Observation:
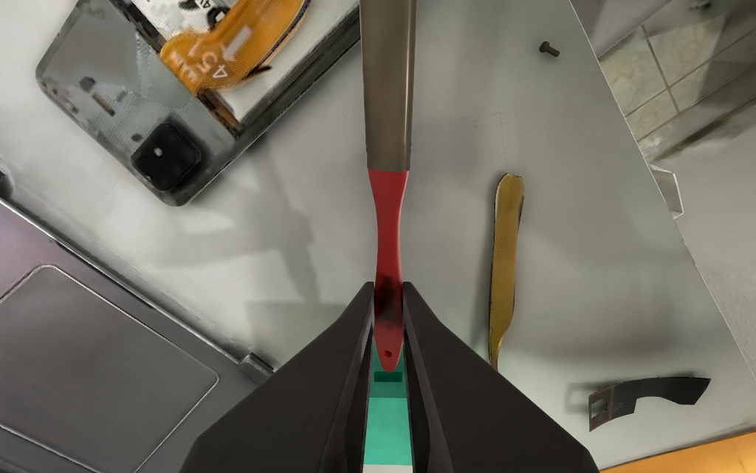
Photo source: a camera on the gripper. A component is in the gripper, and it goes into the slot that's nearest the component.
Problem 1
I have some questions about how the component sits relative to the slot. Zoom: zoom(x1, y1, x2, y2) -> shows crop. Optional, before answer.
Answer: zoom(320, 290, 450, 420)
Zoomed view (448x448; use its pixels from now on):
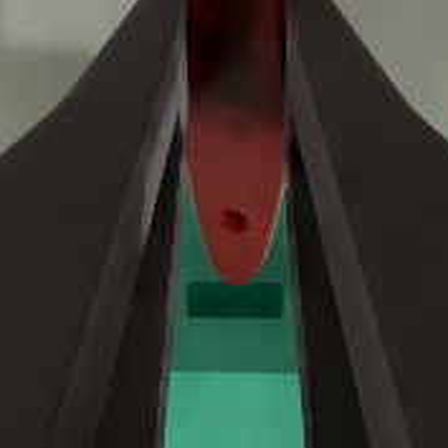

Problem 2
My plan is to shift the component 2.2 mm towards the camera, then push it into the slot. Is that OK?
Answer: No. Swing the component's tail end 8 deg away from the camera, pivoting on its leading end. Turn it 14 deg counterclockwise, as seen from its tail end. Then make that move, and guide it straight in.

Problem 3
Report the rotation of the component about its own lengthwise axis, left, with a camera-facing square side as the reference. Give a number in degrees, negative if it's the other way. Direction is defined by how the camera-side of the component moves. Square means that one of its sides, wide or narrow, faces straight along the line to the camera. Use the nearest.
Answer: 14

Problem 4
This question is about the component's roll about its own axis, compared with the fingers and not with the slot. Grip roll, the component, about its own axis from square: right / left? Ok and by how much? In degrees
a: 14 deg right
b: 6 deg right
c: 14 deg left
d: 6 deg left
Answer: c
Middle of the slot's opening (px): [234, 299]
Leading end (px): [237, 271]
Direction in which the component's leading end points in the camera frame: [0.02, 0.83, 0.55]
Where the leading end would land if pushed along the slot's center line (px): [237, 285]
